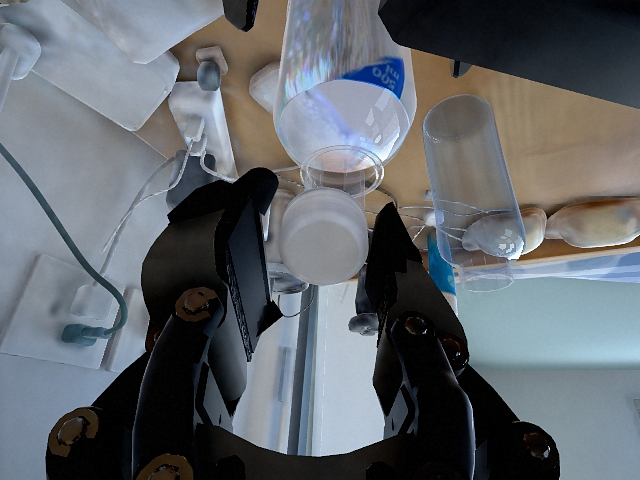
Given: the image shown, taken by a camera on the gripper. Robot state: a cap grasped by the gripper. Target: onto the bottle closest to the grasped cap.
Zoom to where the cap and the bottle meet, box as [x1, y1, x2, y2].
[220, 130, 410, 320]
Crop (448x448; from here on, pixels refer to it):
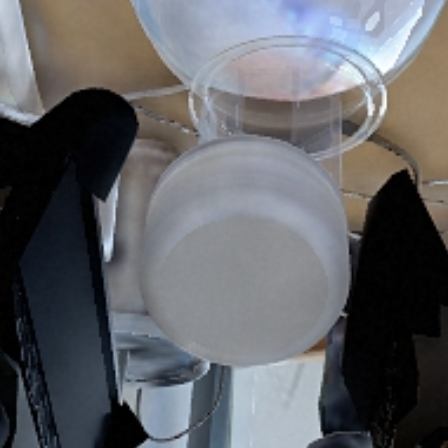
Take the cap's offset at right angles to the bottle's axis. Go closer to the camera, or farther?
Farther.
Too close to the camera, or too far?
Too close.
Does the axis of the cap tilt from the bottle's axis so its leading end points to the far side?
yes
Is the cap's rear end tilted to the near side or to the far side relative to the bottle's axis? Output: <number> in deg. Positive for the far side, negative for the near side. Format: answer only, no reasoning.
-29
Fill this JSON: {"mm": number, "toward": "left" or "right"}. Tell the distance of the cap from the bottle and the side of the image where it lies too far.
{"mm": 3, "toward": "left"}
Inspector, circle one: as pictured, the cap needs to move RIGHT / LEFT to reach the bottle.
Right
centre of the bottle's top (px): (270, 179)
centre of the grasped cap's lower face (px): (246, 223)
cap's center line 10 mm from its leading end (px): (244, 260)
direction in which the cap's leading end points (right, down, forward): [0.04, -0.55, 0.84]
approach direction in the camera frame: [0.05, -0.89, 0.46]
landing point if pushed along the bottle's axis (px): (249, 159)
